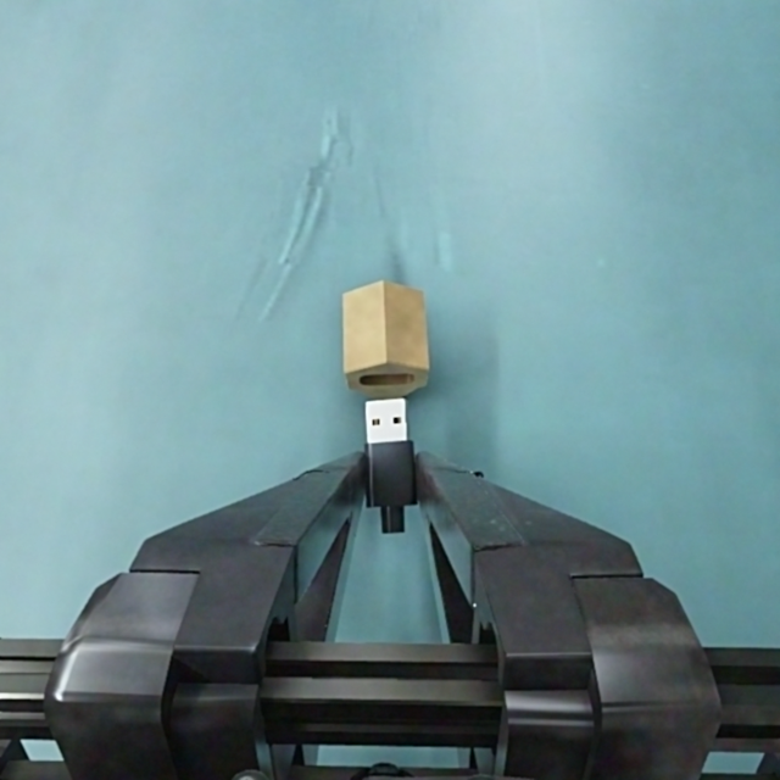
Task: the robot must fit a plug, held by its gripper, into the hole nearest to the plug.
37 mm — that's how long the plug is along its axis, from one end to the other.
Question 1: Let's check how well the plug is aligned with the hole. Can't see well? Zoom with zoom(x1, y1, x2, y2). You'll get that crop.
zoom(260, 330, 530, 600)
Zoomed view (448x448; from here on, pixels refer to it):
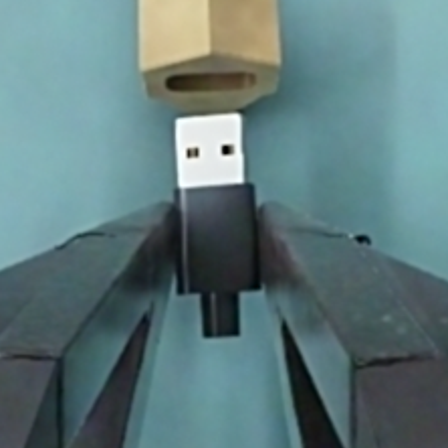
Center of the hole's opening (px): (210, 82)
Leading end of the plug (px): (210, 119)
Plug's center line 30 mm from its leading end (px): (219, 294)
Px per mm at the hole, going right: 5.4
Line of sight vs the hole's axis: 70°
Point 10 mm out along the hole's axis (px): (212, 133)
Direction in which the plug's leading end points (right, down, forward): [-0.05, -0.97, 0.24]
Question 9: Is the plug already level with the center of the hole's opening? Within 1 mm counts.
No
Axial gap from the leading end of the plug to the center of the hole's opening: 1.0 cm
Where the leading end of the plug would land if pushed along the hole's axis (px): (208, 66)
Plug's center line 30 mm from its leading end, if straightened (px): (217, 293)
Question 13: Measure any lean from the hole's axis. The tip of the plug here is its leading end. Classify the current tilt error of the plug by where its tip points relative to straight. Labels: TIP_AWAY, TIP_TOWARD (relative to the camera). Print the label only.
TIP_TOWARD
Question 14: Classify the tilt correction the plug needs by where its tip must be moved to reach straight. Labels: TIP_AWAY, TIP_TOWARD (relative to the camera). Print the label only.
TIP_AWAY
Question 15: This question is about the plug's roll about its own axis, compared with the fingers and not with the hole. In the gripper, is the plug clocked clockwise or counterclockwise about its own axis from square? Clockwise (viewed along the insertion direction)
Counterclockwise
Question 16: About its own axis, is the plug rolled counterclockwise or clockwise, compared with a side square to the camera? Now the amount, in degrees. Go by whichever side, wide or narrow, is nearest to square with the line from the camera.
Counterclockwise, 10°
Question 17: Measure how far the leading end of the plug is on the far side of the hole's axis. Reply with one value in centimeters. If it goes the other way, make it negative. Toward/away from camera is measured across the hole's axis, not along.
-0.8
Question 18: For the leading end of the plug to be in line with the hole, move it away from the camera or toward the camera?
Away
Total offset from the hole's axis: 0.8 cm
